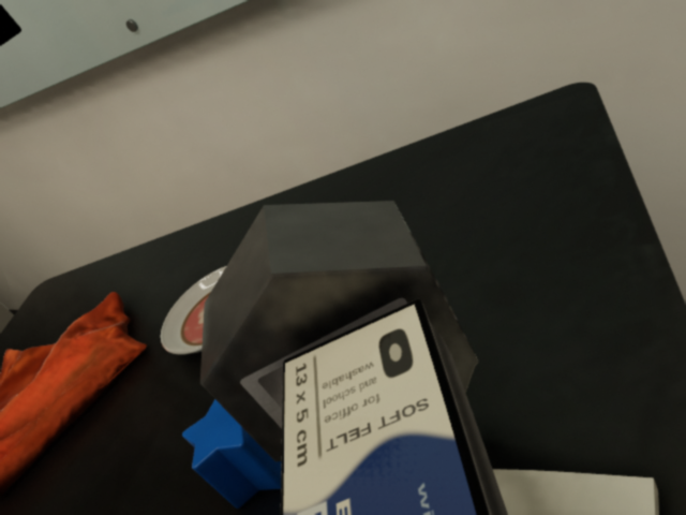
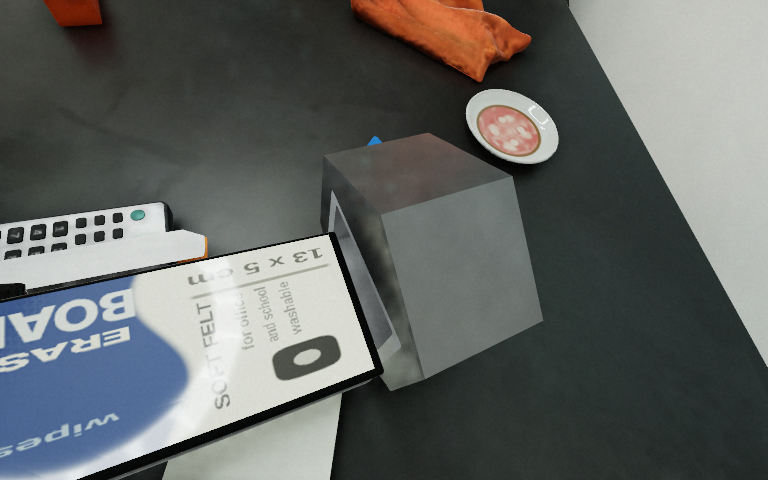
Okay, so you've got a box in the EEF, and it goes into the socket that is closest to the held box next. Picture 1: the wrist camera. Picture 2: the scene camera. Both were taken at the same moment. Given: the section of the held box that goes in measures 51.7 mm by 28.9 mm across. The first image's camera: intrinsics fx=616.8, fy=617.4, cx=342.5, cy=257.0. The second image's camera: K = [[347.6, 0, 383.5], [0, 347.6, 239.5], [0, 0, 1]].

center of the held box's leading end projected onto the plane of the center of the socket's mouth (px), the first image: (363, 341)
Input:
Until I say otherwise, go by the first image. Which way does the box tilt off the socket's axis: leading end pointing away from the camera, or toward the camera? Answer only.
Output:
away
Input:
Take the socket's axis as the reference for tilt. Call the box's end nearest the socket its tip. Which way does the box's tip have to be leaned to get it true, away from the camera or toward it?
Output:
Toward
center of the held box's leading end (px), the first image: (368, 357)
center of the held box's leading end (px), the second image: (352, 308)
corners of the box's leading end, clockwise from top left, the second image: (336, 229), (386, 373), (367, 382), (327, 261)
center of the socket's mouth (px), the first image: (344, 373)
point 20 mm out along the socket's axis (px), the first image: (354, 413)
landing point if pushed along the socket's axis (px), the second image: (373, 299)
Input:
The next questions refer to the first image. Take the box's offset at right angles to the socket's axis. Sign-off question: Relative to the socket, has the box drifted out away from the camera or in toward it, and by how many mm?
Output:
In toward the camera, 12.7 mm
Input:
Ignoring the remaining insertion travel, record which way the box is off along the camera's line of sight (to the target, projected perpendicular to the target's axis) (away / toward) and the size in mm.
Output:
Toward, 12.7 mm
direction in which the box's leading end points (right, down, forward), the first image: [-0.08, -0.51, 0.86]
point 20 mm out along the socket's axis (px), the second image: (310, 295)
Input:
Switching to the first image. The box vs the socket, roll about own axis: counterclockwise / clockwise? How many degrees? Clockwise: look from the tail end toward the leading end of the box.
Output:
clockwise, 1°
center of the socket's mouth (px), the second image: (357, 279)
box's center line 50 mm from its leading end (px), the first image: (388, 475)
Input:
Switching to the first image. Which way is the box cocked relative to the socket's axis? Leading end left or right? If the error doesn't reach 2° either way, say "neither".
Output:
right
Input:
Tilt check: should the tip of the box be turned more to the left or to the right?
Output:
left
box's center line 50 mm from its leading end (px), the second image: (203, 352)
